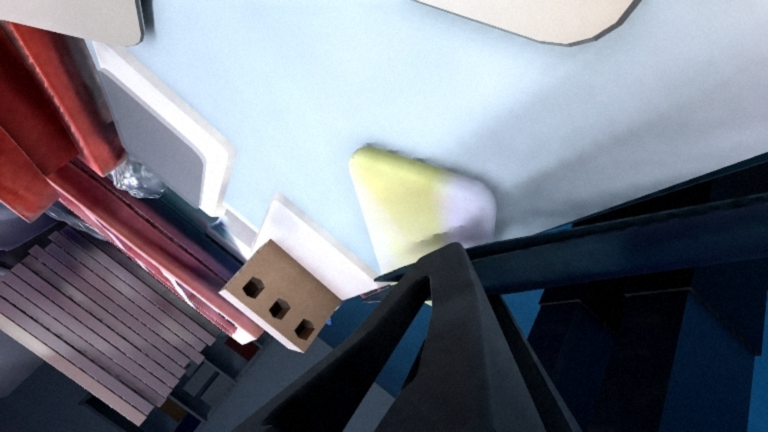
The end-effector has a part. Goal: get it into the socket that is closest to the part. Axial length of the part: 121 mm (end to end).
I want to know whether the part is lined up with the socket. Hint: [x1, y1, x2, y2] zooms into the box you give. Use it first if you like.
[200, 210, 390, 400]
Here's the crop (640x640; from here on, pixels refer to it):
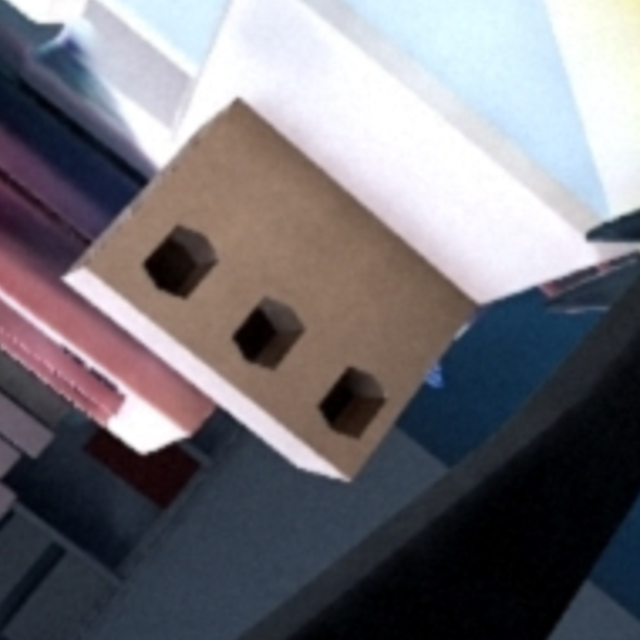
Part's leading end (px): (568, 268)
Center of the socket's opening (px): (269, 333)
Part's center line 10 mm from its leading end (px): (628, 259)
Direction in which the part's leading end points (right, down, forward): [-0.64, 0.24, 0.73]
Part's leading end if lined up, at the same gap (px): (576, 311)
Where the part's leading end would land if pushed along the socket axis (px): (265, 310)

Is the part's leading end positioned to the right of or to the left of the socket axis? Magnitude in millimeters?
Left, 0.9 mm

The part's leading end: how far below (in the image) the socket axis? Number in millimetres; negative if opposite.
-4.6
